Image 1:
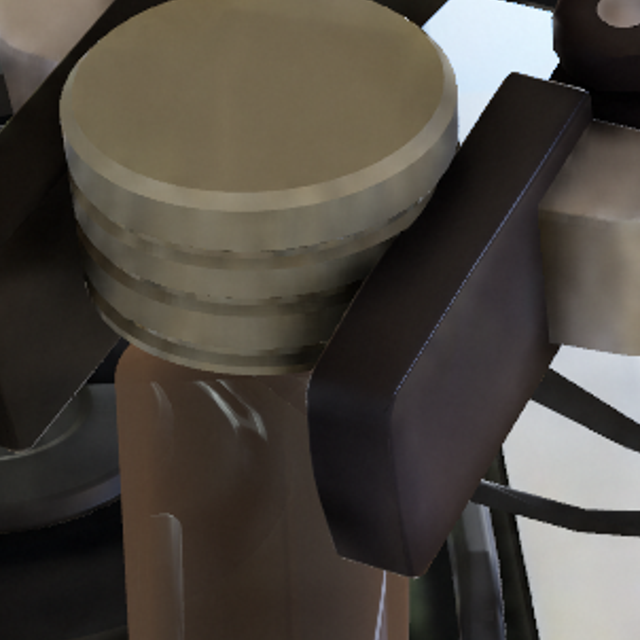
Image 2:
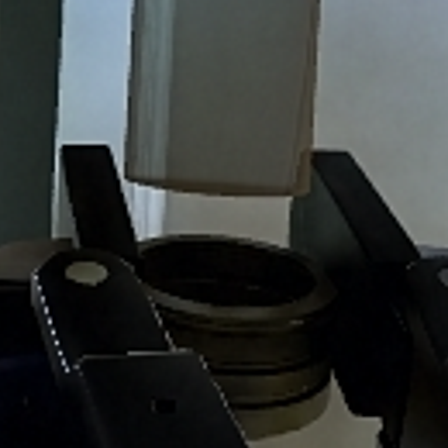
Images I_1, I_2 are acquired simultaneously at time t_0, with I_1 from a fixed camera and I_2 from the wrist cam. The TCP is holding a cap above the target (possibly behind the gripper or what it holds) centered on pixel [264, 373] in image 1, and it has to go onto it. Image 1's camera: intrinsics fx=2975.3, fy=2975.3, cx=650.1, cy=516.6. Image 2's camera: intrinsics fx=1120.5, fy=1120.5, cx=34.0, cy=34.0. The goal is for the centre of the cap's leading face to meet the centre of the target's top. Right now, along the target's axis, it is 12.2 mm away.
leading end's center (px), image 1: (274, 257)
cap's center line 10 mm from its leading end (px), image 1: (265, 156)
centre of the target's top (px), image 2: (215, 182)
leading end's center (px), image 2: (222, 271)
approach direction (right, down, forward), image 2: [0.05, -1.00, -0.01]
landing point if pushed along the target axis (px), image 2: (227, 182)
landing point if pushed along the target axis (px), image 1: (277, 385)

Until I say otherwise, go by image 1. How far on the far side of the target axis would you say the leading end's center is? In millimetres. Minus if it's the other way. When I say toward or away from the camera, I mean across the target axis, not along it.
-2.0

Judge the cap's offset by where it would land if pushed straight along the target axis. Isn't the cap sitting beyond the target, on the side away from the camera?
No

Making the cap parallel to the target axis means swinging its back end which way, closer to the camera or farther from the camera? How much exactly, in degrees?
8° farther

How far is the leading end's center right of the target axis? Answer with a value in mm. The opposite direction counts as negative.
1.1

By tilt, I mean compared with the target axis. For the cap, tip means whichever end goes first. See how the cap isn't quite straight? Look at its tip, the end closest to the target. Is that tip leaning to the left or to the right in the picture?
Right

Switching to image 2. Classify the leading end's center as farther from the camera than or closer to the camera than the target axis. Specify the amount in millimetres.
1.5 mm farther

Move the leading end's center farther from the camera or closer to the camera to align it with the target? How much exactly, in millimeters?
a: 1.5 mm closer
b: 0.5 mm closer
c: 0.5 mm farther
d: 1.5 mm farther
a
